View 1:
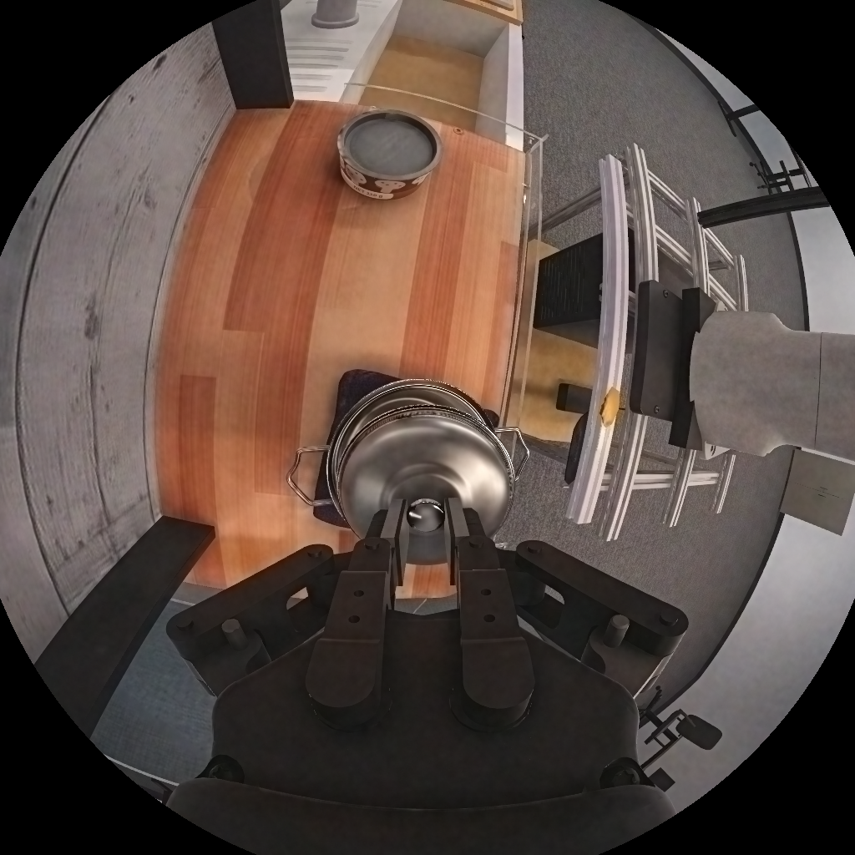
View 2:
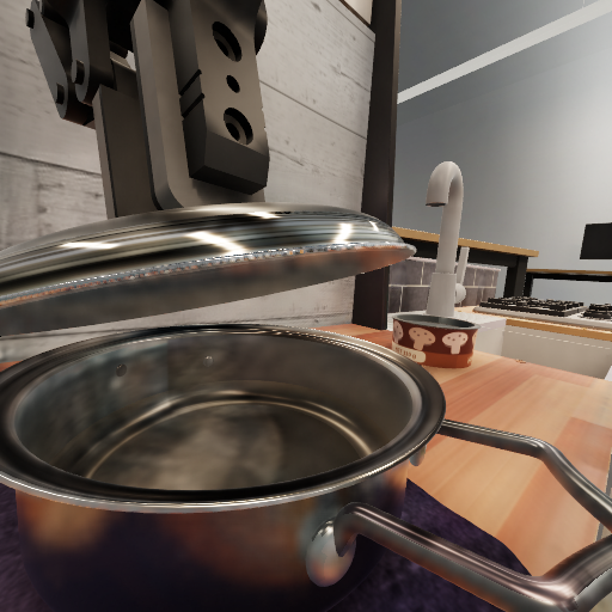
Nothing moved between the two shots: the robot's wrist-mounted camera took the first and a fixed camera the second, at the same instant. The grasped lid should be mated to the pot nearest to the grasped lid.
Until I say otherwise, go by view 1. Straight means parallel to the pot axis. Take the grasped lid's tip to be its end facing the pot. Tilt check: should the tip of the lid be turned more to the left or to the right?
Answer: left

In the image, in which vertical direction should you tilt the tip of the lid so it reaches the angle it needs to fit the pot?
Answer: Down

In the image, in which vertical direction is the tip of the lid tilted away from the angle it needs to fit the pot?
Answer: Up

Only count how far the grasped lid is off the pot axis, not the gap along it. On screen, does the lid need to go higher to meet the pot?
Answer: Yes

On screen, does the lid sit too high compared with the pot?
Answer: No

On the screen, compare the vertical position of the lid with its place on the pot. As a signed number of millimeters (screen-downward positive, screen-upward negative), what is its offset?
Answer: +7.1 mm
